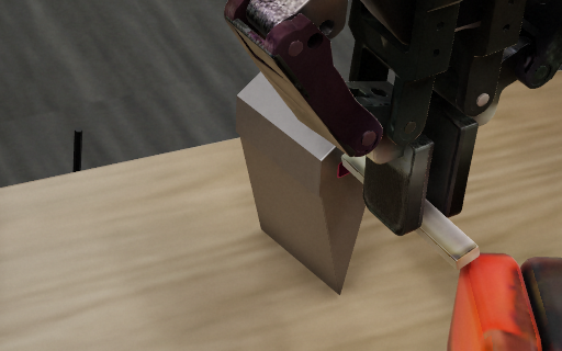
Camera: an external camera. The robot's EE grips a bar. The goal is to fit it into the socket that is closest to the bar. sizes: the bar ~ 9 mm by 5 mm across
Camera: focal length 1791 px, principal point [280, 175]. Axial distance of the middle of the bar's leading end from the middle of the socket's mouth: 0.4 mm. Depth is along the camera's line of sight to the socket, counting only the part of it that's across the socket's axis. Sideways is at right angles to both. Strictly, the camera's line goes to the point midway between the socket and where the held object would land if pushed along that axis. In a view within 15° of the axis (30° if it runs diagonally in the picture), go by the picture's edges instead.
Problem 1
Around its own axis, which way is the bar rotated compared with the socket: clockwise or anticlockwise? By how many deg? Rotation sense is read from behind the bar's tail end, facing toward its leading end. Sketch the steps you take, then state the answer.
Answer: Across its leading end, its midline runs from [341, 160] to [363, 146]
Matched to the socket, that would run from [341, 157] to [363, 149]
So it's rolled about 16° anticlockwise
Answer: Anticlockwise, 16 degrees

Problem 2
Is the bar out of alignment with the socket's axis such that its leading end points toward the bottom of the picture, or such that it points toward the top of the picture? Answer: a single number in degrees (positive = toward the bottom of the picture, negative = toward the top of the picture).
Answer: -4

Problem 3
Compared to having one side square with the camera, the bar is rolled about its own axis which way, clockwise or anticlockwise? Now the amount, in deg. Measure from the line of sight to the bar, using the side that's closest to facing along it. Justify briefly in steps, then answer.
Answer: Across its leading end, its midline runs from [341, 160] to [363, 146]
Square to the camera, that would run from [343, 164] to [362, 143]
So it's rolled about 24° clockwise
Answer: Clockwise, 24 degrees

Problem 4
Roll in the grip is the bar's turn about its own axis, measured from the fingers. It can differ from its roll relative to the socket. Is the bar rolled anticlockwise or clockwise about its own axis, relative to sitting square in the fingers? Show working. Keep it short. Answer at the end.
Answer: Across its leading end, its midline runs from [341, 160] to [363, 146]
Square in the fingers, that would run from [341, 157] to [363, 149]
So it's rolled about 16° anticlockwise
Answer: Anticlockwise

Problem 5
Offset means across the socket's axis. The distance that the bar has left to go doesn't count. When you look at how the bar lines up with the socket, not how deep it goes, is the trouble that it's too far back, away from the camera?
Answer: No

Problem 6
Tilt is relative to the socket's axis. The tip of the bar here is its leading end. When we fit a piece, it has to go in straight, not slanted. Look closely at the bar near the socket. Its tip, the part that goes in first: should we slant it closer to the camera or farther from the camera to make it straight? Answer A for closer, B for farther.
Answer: A

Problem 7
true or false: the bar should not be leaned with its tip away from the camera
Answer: true
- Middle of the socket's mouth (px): [350, 165]
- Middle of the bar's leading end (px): [352, 153]
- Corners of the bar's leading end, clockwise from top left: [340, 155], [362, 141], [364, 151], [342, 166]
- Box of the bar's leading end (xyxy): [340, 141, 364, 166]
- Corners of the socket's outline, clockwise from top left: [339, 163], [362, 153], [361, 167], [338, 177]
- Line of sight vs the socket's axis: 54 degrees
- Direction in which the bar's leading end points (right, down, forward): [-0.56, -0.54, 0.63]
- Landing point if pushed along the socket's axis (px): [351, 152]
